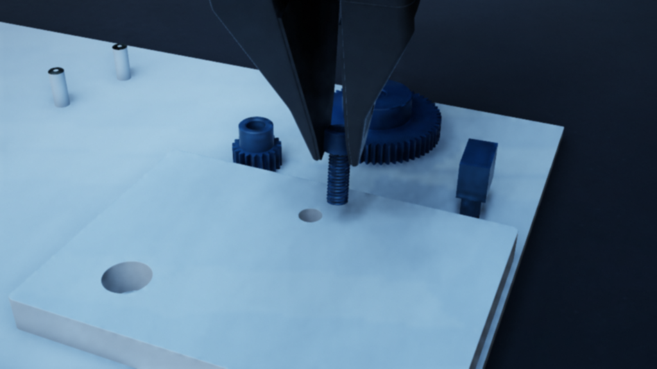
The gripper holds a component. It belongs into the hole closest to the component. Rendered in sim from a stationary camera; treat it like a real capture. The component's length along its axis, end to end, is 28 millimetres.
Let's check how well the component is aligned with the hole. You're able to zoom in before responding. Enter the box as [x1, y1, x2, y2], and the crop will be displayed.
[240, 100, 420, 280]
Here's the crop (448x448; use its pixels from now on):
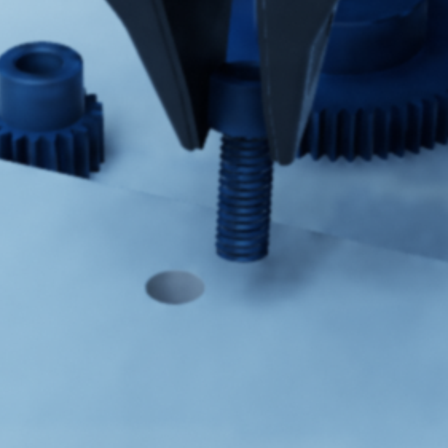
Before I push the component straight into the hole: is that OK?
No. Tilt the component's top 2 degrees left and 12 degrees to the near side, pivoting on its bottom. Shift the component 10.1 mm left and 5.1 mm to the far side. Then guide it straight in.
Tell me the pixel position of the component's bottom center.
(241, 252)
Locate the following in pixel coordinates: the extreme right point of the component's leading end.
(268, 253)
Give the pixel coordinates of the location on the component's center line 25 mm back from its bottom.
(250, 92)
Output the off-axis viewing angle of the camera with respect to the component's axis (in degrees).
68 degrees
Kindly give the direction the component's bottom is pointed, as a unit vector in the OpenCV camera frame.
[-0.05, 0.93, 0.36]
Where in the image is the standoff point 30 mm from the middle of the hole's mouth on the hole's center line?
(174, 118)
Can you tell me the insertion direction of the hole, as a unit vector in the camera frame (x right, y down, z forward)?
[-0.01, 0.84, 0.55]
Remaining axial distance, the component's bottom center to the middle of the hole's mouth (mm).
9.9 mm
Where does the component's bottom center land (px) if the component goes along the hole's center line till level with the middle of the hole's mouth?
(240, 305)
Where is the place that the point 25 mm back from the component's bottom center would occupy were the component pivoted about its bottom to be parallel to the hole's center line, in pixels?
(243, 107)
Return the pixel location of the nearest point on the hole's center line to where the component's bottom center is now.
(174, 232)
